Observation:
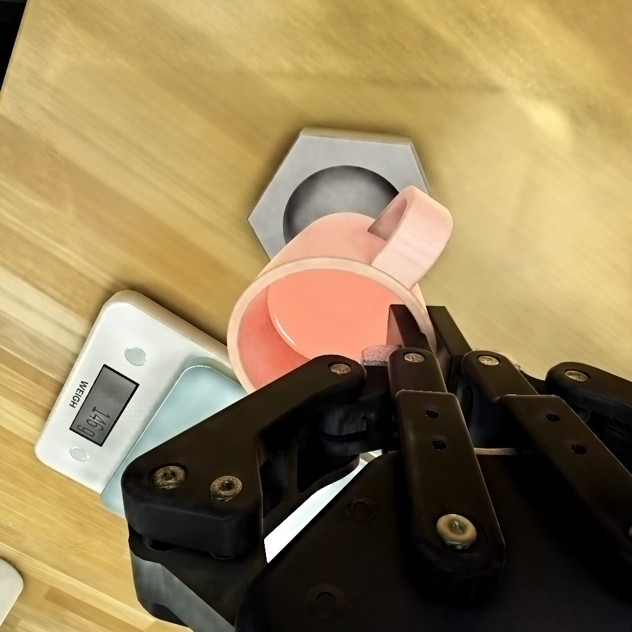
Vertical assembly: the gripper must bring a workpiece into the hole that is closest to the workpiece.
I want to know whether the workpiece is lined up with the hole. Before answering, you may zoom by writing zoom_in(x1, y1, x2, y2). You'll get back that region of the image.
zoom_in(250, 80, 580, 410)
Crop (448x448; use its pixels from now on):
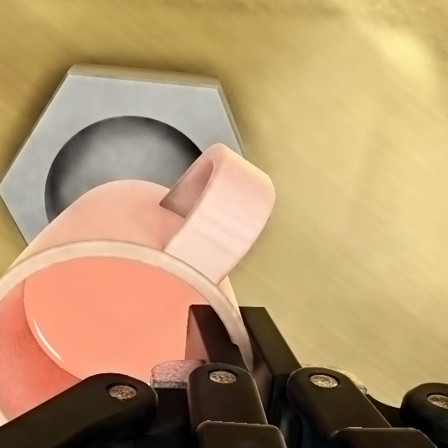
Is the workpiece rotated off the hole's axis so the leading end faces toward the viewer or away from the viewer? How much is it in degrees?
0°
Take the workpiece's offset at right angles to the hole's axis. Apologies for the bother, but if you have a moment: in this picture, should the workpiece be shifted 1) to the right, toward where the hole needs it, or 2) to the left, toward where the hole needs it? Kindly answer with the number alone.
2
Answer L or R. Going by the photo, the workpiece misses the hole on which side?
R
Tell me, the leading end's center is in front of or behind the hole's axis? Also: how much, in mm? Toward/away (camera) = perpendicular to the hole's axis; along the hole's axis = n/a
behind, 10 mm
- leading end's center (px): (132, 253)
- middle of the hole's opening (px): (129, 204)
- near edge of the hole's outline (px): (149, 117)
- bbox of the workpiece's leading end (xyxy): [57, 178, 210, 320]
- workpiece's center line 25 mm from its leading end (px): (124, 290)
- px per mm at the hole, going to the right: 3.1
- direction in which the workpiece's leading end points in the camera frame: [0.14, -0.49, 0.86]
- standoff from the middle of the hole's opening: 15 mm
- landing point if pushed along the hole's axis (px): (136, 234)
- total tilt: 0°
